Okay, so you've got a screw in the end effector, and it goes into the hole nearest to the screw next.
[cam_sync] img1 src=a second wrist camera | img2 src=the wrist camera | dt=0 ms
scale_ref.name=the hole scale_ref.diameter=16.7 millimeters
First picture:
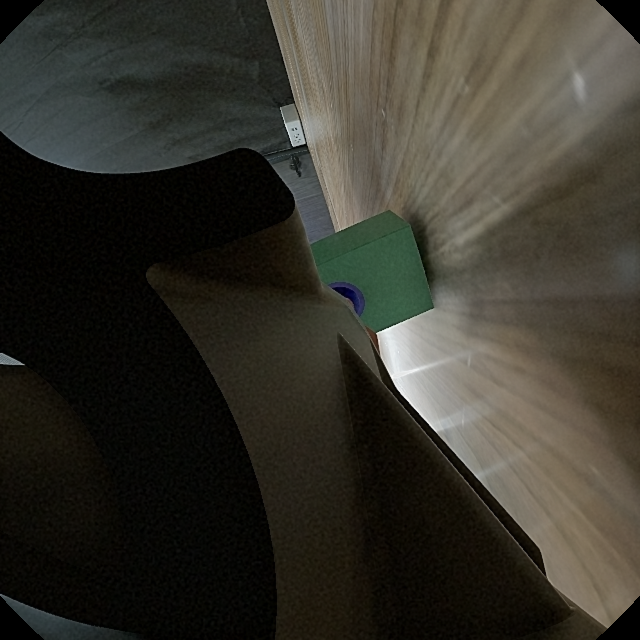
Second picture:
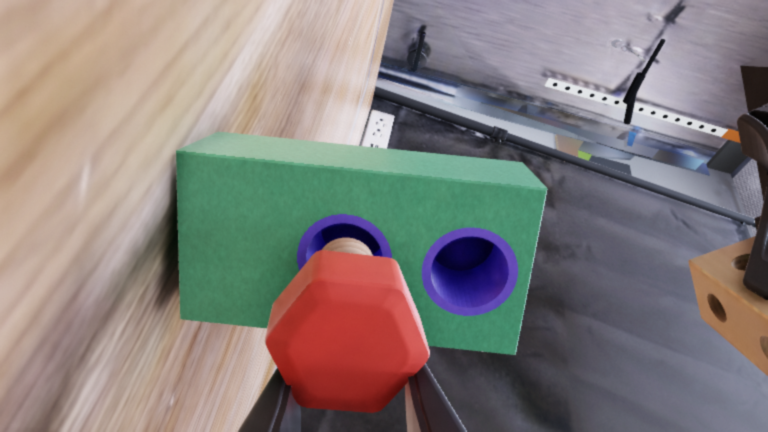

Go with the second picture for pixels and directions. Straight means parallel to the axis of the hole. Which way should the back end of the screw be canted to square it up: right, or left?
It should be canted left.
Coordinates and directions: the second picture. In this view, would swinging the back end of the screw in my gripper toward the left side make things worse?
No
